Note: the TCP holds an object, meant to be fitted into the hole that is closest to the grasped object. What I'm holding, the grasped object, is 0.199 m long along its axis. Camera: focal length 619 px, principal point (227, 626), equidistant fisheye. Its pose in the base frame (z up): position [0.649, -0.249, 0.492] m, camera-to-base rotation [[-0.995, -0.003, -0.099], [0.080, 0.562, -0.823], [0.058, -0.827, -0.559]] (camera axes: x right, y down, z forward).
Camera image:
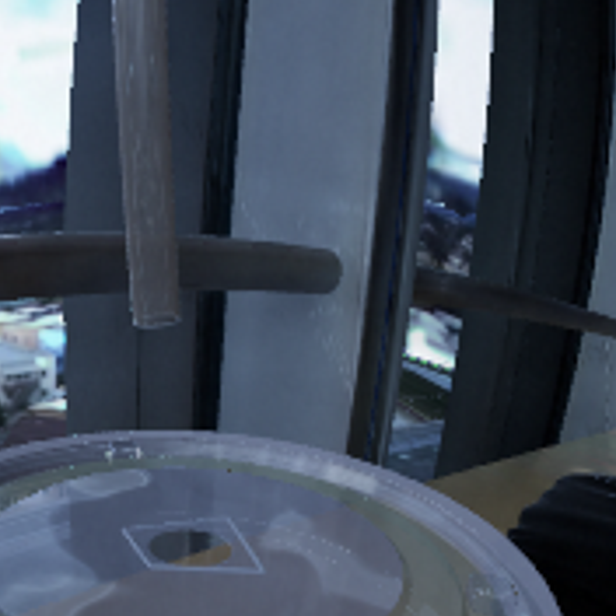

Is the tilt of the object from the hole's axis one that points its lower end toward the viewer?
no

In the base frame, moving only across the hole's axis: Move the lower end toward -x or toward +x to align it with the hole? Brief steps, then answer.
Move to the right ≈ 6.6 mm, along [-1.00, 0.02, 0.00]
Move away from the viewer ≈ -5.6 mm, along [-0.02, -1.00, 0.00]
x: 6.6 × -1.0 + -5.6 × -0.02 = -6.5 mm
Final answer: -x

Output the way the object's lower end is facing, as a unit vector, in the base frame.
[-0.09, -0.14, -0.99]

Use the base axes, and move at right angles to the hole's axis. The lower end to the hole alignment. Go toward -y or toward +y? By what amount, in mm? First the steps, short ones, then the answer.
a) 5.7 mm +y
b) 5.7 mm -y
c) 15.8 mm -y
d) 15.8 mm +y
Move to the right ≈ 6.6 mm, along [-1.00, 0.02, 0.00]
Move away from the viewer ≈ -5.6 mm, along [-0.02, -1.00, 0.00]
y: 6.6 × 0.02 + -5.6 × -1.0 = 5.7 mm
Final answer: a

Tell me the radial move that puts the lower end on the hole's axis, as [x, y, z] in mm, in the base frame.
[-6.5, 5.7, 0.0]

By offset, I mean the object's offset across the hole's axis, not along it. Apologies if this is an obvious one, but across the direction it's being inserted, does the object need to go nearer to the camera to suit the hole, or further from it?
nearer

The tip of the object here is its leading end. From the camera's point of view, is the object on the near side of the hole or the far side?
The far side.

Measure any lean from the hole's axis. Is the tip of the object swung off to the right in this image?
Yes.

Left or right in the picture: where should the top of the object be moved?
Right
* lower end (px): (157, 321)
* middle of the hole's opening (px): (201, 541)
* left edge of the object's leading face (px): (132, 323)
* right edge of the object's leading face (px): (181, 320)
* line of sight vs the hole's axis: 64°
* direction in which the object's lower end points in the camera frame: [0.02, 0.73, 0.68]
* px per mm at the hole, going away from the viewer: 3.4
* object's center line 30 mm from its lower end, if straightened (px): (167, 90)
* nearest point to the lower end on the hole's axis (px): (212, 327)
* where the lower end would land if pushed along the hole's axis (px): (153, 523)
